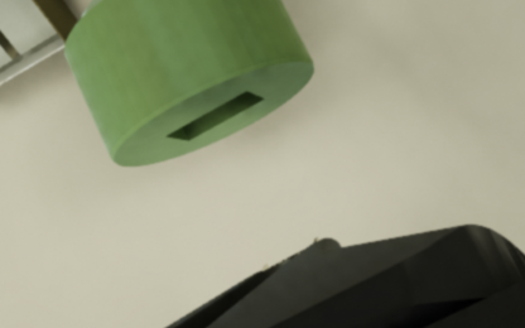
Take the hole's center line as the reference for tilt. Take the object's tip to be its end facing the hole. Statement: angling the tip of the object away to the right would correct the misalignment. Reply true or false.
true
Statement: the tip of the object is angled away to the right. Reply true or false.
false
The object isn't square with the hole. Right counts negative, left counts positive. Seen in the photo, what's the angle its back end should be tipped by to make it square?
3°
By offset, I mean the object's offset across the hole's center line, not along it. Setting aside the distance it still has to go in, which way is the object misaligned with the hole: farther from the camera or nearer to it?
Nearer
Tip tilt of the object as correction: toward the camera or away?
As correction, the tip should be tilted 11° away from the camera.
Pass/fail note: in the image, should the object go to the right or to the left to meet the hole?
To the left
